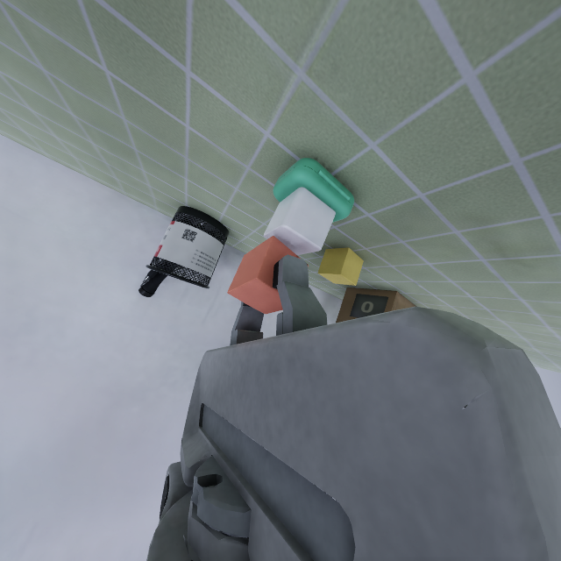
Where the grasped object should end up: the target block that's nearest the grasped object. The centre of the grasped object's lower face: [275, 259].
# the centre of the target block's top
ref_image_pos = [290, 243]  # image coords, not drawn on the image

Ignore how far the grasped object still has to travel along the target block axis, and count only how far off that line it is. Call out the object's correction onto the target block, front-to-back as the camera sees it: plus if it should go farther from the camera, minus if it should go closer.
-13.4 mm

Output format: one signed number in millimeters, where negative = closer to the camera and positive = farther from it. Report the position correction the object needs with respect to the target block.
-13.4

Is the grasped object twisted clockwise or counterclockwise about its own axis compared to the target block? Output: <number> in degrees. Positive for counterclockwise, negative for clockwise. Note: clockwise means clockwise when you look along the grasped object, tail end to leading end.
-8

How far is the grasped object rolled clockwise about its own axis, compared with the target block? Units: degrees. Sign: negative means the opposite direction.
8

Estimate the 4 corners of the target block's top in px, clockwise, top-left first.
[261, 236], [283, 225], [324, 250], [296, 256]

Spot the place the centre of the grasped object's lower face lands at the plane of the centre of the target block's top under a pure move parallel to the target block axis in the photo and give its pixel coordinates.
[280, 246]

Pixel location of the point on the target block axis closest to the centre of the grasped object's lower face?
[285, 257]

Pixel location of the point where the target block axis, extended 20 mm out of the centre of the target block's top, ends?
[280, 270]

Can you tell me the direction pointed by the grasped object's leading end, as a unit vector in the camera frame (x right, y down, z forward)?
[0.23, -0.83, 0.52]

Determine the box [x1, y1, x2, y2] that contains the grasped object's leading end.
[244, 235, 309, 278]

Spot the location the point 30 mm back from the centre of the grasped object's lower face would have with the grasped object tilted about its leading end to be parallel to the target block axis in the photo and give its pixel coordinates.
[261, 297]

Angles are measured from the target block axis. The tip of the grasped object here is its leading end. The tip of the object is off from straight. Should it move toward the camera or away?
toward

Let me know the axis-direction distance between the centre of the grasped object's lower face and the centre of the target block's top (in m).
0.0108 m

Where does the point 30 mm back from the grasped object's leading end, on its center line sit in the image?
[264, 294]

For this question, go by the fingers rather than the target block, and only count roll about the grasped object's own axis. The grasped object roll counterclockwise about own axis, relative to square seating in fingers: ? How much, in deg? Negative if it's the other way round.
-10

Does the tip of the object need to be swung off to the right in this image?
Yes.

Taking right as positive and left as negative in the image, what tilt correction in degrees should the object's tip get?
3°
